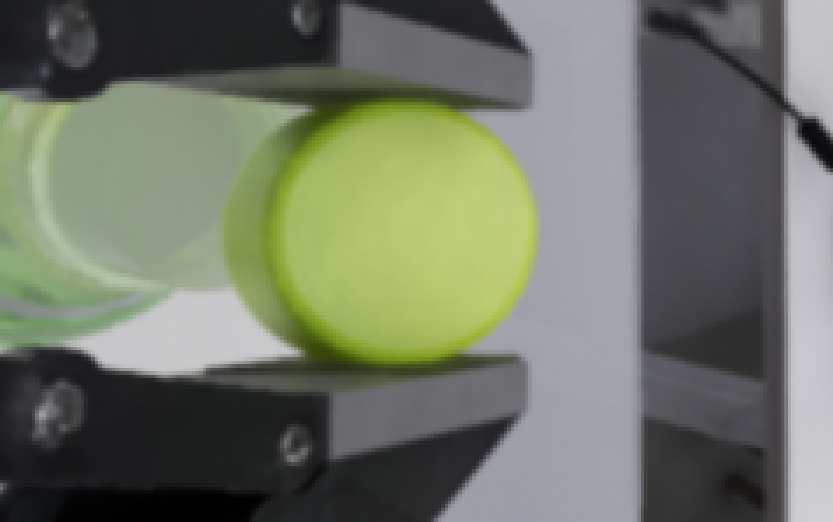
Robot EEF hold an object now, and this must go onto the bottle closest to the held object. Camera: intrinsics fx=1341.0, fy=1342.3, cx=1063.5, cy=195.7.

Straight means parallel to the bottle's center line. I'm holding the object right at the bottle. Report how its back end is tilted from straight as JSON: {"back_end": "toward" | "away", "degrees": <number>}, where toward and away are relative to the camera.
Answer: {"back_end": "toward", "degrees": 16.0}
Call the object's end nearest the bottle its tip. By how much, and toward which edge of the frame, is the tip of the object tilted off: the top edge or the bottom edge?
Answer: 5.8° toward the bottom edge
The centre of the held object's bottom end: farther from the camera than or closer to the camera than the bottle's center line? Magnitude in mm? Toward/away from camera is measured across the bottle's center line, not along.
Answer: Farther, 6.0 mm
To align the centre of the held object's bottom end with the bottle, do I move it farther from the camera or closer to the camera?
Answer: Closer
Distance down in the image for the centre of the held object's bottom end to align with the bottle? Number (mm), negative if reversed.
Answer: -1.6
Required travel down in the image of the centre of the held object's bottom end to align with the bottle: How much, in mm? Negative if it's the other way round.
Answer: -1.6
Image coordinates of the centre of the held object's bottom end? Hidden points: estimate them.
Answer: (368, 232)
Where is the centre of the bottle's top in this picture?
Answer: (221, 184)
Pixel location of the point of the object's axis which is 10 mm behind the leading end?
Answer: (406, 232)
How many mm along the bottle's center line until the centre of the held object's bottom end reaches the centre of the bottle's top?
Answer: 19.0 mm
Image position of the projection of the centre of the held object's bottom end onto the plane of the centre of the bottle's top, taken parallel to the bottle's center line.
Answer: (265, 208)
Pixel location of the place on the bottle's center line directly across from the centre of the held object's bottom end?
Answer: (325, 207)
